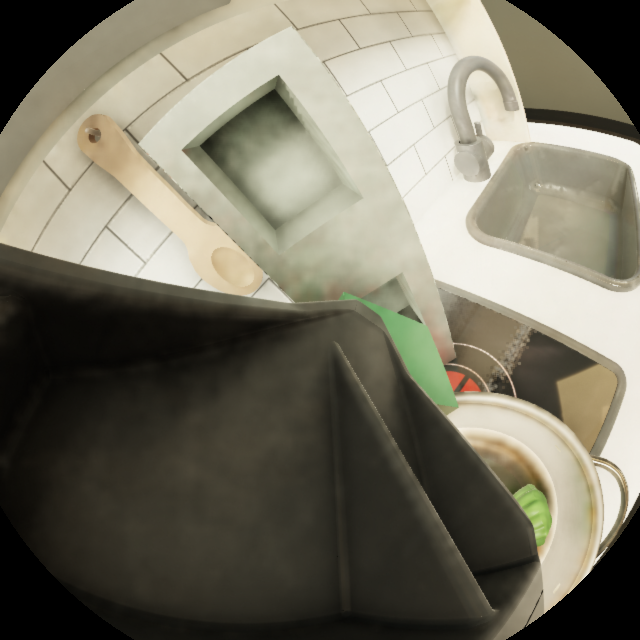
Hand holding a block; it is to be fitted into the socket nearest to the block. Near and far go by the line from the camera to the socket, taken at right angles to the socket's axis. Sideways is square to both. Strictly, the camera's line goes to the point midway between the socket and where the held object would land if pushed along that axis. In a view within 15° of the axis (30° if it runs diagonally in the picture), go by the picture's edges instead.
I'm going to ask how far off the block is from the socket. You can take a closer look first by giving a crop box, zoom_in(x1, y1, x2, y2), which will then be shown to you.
zoom_in(210, 110, 500, 400)
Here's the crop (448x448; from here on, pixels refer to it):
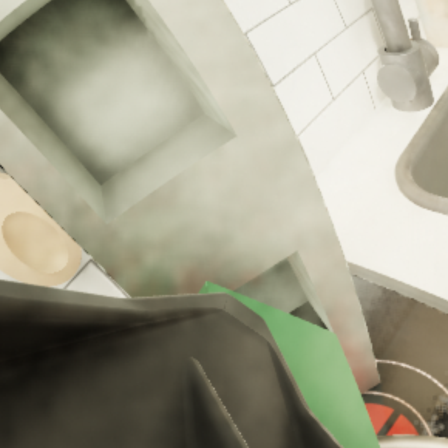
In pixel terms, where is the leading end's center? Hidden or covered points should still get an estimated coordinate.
[247, 345]
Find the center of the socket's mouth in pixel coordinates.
[274, 332]
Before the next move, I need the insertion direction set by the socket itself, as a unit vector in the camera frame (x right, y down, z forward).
[-0.20, -0.65, 0.73]
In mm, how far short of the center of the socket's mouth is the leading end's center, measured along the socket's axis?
8.3 mm
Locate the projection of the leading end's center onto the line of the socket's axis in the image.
[286, 352]
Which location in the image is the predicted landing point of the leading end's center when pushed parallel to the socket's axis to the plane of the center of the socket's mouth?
[236, 324]
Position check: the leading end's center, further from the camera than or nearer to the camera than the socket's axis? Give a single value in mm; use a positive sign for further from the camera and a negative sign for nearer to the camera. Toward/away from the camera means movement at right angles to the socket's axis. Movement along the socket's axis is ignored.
-10.5
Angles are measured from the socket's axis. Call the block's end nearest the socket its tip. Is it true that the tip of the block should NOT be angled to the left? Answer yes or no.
no
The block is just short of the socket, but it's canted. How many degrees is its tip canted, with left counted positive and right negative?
-9.7°
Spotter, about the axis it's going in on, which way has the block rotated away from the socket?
Counterclockwise
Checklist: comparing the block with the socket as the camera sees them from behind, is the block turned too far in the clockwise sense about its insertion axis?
No
